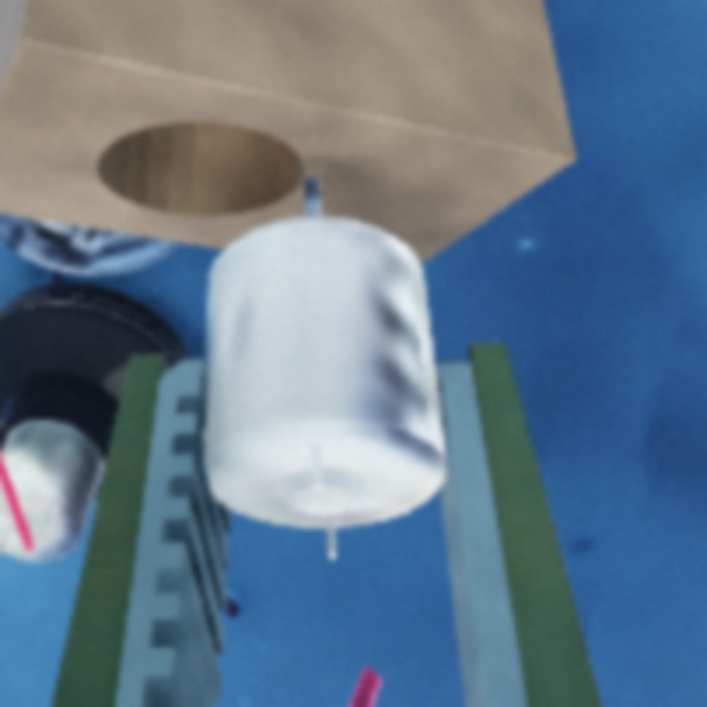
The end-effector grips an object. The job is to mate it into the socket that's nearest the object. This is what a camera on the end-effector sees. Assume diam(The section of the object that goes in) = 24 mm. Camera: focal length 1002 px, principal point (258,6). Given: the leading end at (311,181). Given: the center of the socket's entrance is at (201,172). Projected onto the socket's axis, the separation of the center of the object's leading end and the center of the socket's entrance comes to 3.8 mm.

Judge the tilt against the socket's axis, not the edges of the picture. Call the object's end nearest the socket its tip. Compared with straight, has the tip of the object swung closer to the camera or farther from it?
farther

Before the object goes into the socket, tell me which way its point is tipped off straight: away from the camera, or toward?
Away

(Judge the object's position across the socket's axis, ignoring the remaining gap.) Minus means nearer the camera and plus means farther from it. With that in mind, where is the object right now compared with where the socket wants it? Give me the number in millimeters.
-5 mm

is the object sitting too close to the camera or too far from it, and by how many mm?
too close to the camera, 5 mm
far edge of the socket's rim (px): (205,216)
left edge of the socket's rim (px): (97,173)
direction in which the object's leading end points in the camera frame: [0.01, -0.69, 0.73]
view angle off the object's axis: 53°
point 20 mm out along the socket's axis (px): (196,327)
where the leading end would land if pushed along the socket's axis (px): (310,153)
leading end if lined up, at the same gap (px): (200,200)
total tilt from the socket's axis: 11°
